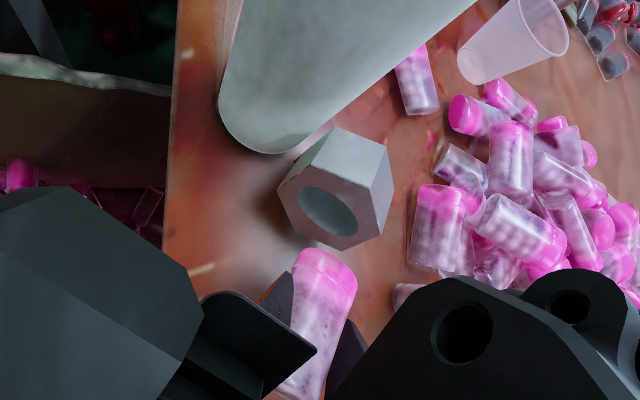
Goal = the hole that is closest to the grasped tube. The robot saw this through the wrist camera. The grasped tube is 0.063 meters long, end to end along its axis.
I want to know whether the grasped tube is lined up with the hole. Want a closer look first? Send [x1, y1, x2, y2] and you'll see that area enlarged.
[190, 70, 520, 400]
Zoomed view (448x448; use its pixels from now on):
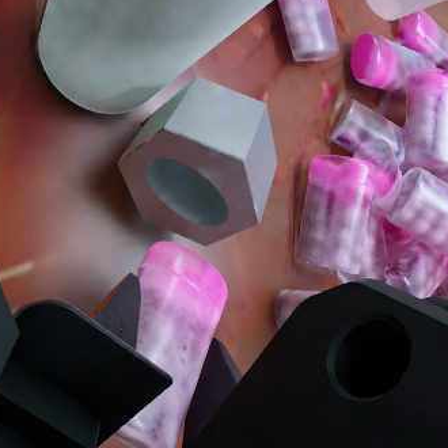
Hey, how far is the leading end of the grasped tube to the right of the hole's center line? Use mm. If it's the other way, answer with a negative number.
+13
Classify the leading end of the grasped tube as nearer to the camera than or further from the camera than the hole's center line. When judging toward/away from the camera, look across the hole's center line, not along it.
further
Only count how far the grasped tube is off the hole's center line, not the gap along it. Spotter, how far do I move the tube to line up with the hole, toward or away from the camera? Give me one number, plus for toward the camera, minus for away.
+16 mm
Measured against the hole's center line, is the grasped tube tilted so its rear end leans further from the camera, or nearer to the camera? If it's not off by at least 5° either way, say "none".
none
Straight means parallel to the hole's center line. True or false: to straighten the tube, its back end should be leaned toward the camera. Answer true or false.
true
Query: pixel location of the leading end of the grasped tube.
(191, 264)
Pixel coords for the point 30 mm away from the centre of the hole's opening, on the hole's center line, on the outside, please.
(159, 248)
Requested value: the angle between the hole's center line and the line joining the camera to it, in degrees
47
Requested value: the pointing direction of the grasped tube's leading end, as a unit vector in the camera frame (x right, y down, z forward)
[0.35, -0.65, 0.67]
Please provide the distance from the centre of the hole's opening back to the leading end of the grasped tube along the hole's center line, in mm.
19
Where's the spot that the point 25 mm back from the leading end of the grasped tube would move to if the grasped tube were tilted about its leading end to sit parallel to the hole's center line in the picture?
(169, 319)
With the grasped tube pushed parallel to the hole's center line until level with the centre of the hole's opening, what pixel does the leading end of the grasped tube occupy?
(205, 230)
